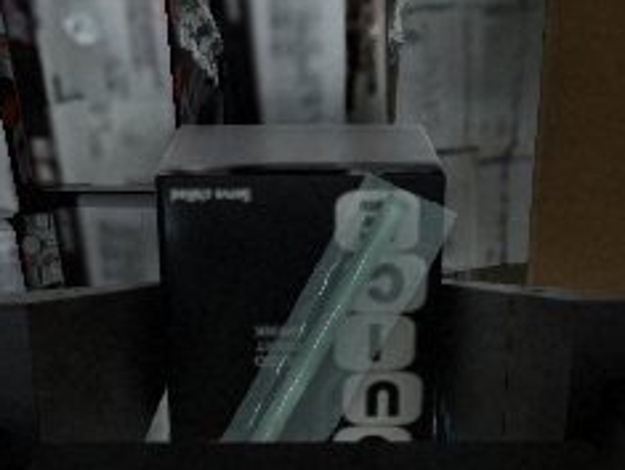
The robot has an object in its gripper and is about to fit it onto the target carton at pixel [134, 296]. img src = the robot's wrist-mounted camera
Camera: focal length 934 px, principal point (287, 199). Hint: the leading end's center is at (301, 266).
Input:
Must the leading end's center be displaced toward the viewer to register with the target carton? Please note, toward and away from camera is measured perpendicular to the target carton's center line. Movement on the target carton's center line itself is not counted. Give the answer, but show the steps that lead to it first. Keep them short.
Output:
Leading end at (301, 266), target carton at (134, 296)
Gap along the axis ≈ 9.6 mm
Pushed straight on, it lands at (301, 240)
Its miss has a component of 78.7 px toward the viewer
Scale that way ≈ 3.72 px/mm
Offset = 78.7 / 3.72 = 21.2 mm
Answer: No

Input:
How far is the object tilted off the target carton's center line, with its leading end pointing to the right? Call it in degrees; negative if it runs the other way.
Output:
+2

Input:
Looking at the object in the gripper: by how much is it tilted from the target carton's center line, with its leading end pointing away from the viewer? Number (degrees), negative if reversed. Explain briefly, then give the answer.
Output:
If it were straight, the object would be seen about 36° from end-on
It's seen about 23° from end-on
Its rear end leans 36 - 23 = 13° toward the viewer, so its leading end points away from the viewer
Answer: +13
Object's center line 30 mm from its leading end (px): (300, 335)
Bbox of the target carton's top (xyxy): [46, 200, 211, 381]
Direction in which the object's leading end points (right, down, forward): [0.02, -0.33, 0.94]
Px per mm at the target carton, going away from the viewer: 3.5
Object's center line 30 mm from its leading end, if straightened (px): (300, 366)
